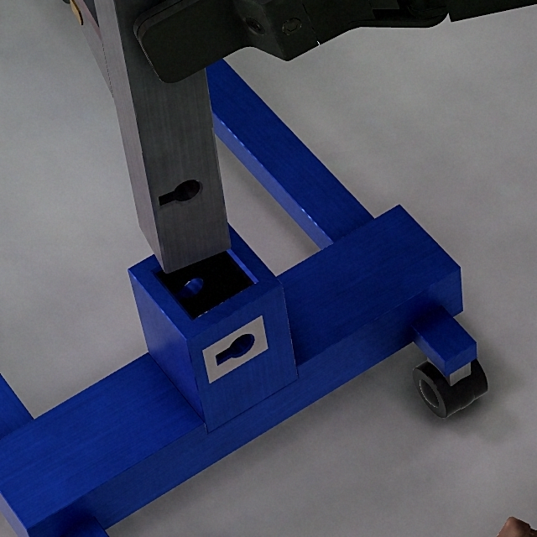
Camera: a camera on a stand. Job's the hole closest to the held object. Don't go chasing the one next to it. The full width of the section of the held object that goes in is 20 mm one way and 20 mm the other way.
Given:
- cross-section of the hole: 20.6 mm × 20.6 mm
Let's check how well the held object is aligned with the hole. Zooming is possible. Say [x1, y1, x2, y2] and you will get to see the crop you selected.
[100, 40, 430, 370]
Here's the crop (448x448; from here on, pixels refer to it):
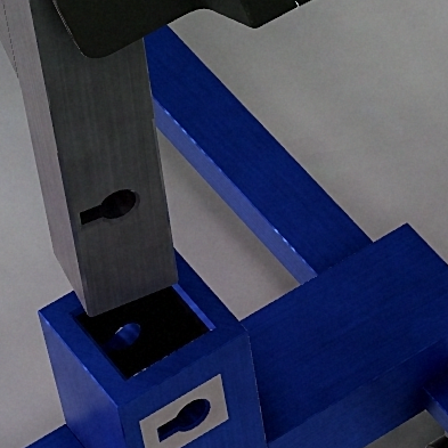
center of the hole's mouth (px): (141, 320)
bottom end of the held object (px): (116, 268)
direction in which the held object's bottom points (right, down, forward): [0.08, 0.62, 0.78]
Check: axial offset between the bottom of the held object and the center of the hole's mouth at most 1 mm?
no
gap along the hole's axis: 13.5 mm
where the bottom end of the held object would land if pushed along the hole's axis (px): (125, 309)
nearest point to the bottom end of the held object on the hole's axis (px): (133, 280)
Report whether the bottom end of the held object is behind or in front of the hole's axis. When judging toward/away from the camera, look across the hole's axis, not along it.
behind
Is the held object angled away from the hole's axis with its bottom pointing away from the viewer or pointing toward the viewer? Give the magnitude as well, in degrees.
0 degrees
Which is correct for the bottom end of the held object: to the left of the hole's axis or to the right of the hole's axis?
left
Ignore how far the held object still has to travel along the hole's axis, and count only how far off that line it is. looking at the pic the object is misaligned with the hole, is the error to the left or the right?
to the left
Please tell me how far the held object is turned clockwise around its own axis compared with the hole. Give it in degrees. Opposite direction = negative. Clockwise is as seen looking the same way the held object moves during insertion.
+9
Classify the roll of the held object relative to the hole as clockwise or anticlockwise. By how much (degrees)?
clockwise, 9 degrees
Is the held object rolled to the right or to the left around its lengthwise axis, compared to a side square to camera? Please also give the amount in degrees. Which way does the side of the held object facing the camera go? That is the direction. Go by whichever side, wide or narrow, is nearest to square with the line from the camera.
right, 15 degrees
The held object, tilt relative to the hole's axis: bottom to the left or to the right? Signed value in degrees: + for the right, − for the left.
-1
